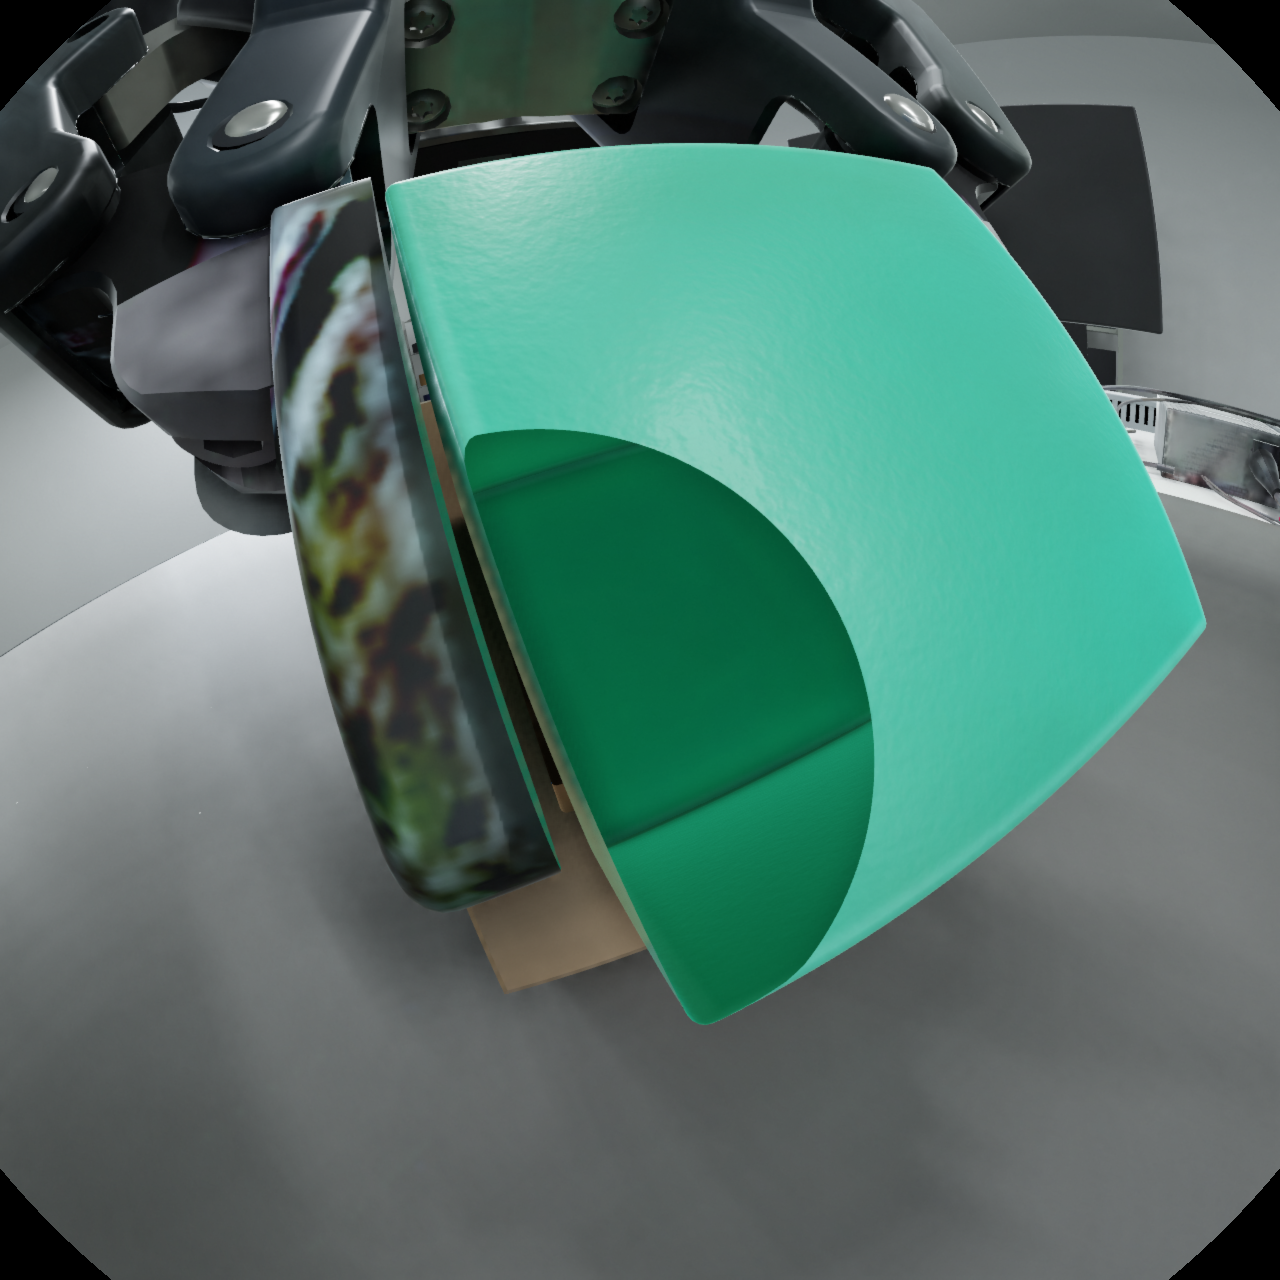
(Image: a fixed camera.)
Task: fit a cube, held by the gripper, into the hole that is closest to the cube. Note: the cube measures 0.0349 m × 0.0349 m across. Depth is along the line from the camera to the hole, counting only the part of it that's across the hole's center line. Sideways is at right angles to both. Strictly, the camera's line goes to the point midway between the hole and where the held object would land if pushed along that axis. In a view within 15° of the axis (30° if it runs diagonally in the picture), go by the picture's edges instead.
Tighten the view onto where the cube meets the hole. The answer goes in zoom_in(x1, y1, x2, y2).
zoom_in(290, 160, 990, 860)
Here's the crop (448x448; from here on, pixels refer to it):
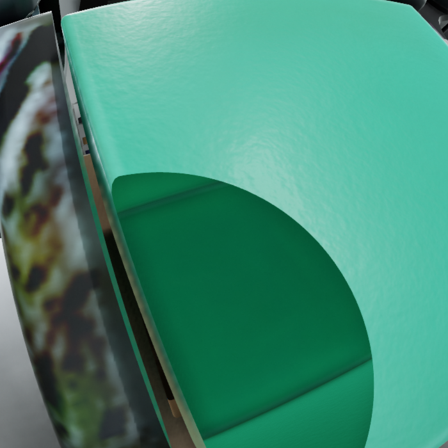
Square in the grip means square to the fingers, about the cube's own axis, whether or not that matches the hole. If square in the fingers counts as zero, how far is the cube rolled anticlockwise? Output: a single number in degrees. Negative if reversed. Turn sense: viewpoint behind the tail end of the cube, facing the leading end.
1.7
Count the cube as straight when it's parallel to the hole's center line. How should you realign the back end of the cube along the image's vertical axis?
Tilt it down
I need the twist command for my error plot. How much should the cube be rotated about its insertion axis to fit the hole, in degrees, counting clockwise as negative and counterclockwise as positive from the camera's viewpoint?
-3.9°
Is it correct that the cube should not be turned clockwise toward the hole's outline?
No
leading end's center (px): x=258, y=283
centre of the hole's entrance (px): x=247, y=274
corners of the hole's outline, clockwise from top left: x=109, y=199, x=306, y=158, x=369, y=345, x=174, y=418
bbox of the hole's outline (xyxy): [109, 158, 369, 418]
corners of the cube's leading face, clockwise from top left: x=107, y=217, x=305, y=161, x=393, y=346, x=193, y=443
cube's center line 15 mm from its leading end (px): x=293, y=246
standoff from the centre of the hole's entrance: 4.3 mm
